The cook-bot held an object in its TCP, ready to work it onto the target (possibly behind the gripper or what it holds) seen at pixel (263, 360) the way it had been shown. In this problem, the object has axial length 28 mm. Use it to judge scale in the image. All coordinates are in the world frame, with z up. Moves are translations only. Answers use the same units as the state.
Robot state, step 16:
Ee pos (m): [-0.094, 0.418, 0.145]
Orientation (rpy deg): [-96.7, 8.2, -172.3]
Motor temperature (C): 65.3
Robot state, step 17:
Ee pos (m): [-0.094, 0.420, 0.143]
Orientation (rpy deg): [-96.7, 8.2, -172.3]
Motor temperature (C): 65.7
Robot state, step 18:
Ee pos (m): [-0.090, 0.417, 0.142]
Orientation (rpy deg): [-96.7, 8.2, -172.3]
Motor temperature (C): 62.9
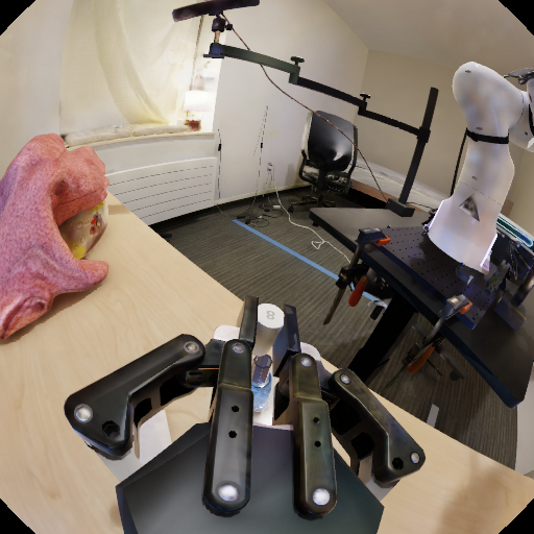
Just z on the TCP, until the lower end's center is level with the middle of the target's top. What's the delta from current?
[0.000, 0.000, -0.025]

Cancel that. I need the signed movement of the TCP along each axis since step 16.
[0.004, -0.001, -0.003]

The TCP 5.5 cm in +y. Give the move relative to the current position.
[0.000, 0.055, 0.000]
